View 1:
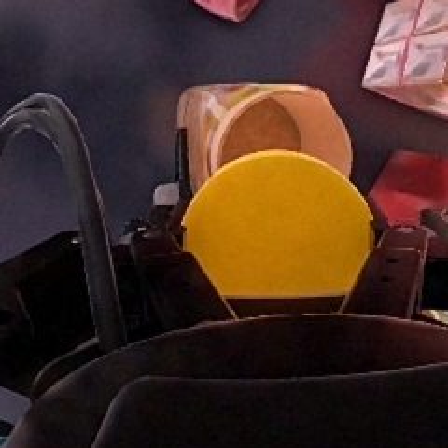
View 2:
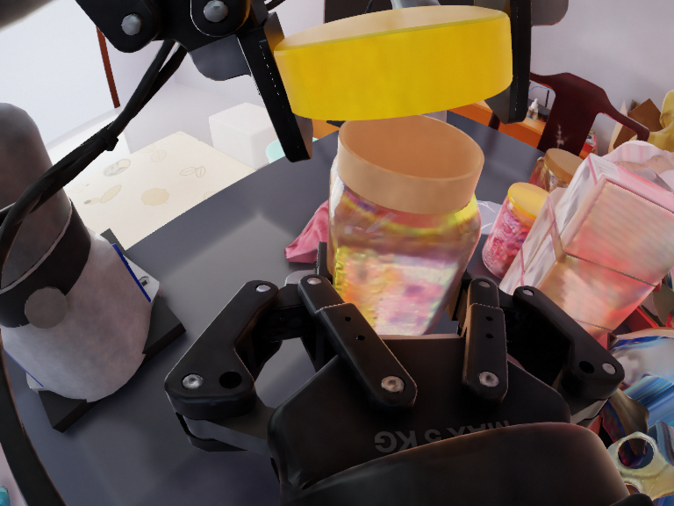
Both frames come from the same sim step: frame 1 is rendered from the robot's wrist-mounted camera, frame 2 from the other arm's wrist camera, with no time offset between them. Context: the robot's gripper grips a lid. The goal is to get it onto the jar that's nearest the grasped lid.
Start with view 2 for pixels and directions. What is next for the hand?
Tilt the lid's tail end 15.9° right, pivoting on its leading end. Move the lid 8 mm right and 24 mm away from the camera. Then push it straight on.
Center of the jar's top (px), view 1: [287, 161]
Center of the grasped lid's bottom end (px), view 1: [277, 239]
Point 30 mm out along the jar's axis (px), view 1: [317, 172]
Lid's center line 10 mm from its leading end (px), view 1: [277, 247]
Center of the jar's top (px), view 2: [413, 138]
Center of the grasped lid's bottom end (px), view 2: [397, 75]
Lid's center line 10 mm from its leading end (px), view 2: [390, 39]
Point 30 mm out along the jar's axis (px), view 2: [426, 59]
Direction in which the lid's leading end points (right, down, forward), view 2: [0.24, 0.70, 0.68]
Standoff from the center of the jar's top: 29 mm
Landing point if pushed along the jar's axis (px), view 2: [384, 167]
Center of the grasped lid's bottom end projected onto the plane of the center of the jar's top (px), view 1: [253, 219]
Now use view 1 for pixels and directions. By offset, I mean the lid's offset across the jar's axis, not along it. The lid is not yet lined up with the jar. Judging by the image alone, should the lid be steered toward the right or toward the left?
Toward the right
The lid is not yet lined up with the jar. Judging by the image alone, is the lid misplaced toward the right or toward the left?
Toward the left
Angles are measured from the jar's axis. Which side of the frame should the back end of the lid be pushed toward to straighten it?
Right
